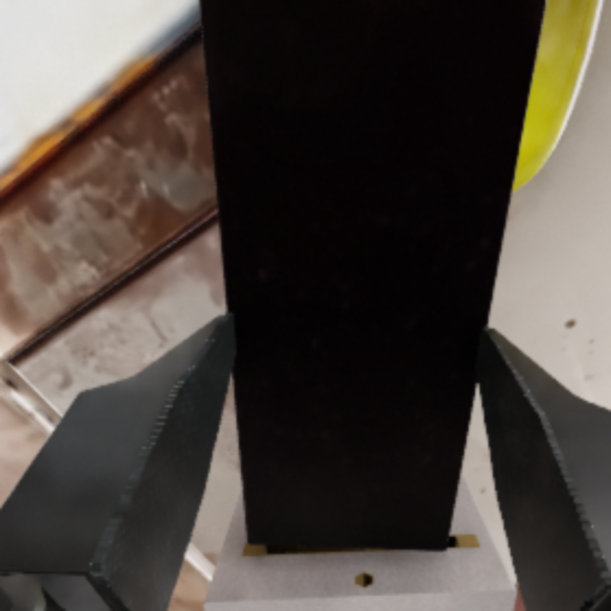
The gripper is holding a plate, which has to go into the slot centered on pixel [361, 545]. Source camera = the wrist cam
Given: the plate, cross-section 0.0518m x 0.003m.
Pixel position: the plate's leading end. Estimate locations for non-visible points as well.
[347, 545]

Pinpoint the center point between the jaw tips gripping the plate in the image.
[358, 330]

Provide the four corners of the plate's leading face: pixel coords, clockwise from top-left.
[248, 538], [444, 544], [446, 552], [246, 545]

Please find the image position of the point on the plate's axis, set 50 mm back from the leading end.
[356, 362]

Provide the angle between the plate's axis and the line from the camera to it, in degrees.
48°

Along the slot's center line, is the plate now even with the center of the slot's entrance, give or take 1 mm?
No

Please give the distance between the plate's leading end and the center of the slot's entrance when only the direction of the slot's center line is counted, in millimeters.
4 mm

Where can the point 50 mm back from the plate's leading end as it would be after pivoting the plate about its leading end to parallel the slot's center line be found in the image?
[342, 361]

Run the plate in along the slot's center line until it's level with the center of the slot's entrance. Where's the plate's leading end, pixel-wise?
[347, 557]

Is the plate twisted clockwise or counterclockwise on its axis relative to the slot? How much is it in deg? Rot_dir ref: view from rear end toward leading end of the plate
Clockwise, 2°

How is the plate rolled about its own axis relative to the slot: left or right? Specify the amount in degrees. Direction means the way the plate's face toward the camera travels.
Left, 2°

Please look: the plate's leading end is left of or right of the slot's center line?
Left

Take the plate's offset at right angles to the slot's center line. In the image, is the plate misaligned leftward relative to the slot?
Yes

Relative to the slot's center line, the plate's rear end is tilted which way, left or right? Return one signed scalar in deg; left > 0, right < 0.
-3

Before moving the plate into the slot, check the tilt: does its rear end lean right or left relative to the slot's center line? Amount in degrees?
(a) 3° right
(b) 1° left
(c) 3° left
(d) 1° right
a

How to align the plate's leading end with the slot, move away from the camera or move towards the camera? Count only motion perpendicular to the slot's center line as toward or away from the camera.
Away

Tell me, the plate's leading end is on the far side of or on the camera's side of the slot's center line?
Camera's side
